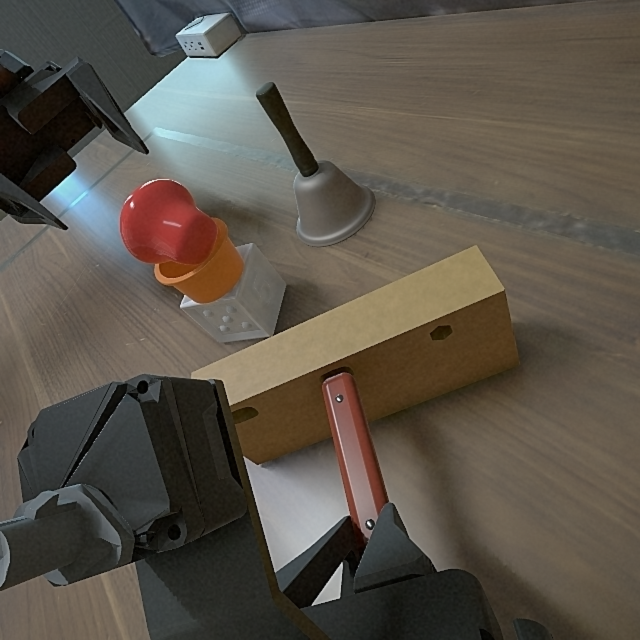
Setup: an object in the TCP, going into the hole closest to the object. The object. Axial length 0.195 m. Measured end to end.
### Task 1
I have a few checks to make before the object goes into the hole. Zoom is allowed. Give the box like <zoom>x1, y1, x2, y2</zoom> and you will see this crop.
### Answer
<zoom>270, 310, 460, 500</zoom>
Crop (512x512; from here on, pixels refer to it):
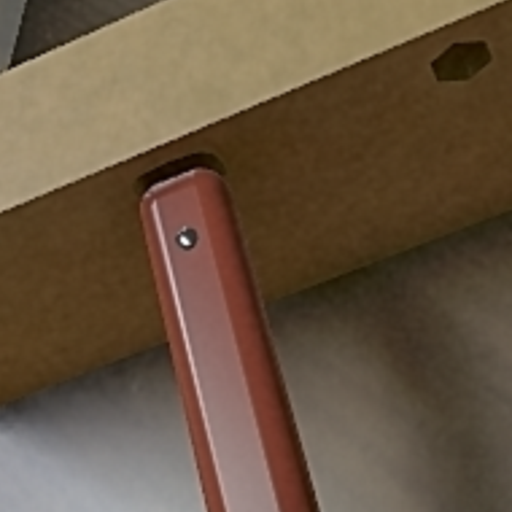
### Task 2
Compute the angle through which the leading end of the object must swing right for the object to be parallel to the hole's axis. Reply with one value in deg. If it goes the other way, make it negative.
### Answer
1
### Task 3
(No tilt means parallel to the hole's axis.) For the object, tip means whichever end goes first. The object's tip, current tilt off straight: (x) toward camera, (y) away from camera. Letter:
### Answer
x
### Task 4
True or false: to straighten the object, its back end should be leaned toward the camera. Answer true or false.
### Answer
true
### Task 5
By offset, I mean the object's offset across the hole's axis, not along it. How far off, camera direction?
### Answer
4.0 mm too close to the camera.
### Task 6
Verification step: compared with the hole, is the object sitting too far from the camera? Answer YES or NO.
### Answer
NO
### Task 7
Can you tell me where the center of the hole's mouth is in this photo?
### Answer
(178, 178)
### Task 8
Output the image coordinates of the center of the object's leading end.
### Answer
(181, 181)
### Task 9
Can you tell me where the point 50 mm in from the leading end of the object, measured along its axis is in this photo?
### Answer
(248, 449)
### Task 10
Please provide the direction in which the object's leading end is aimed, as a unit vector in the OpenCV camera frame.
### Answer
[-0.20, -0.80, 0.57]
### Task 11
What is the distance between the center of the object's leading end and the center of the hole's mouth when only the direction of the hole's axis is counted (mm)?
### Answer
3.6 mm
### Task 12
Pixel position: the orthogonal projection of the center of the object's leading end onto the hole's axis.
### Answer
(182, 193)
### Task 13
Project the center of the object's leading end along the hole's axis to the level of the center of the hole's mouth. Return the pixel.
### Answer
(177, 166)
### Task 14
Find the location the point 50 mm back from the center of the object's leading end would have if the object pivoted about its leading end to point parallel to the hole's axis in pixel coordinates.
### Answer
(241, 436)
